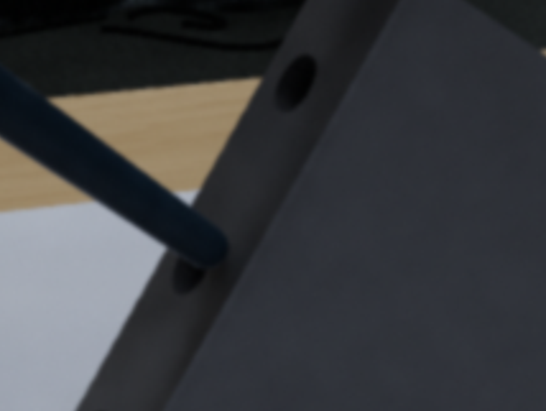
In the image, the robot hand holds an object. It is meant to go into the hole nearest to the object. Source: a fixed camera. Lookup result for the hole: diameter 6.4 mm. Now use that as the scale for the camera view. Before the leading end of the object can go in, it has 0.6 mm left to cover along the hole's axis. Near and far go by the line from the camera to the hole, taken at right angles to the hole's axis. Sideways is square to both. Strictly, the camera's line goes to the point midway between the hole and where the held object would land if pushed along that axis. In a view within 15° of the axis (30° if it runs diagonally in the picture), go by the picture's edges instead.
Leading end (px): [221, 257]
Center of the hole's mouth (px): [191, 266]
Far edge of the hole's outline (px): [177, 259]
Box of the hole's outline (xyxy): [172, 238, 210, 295]
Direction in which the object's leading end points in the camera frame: [0.74, 0.41, 0.53]
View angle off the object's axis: 61°
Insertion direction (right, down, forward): [0.79, 0.30, 0.53]
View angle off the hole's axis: 60°
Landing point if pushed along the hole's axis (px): [226, 259]
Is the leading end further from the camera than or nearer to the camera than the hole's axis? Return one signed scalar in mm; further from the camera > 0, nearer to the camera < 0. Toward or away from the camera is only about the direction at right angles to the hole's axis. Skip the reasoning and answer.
-5.8
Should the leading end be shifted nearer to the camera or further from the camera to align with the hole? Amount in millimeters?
Further, 5.8 mm
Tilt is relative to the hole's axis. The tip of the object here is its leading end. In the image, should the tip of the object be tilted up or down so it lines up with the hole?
up
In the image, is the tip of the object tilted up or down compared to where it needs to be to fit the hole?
down
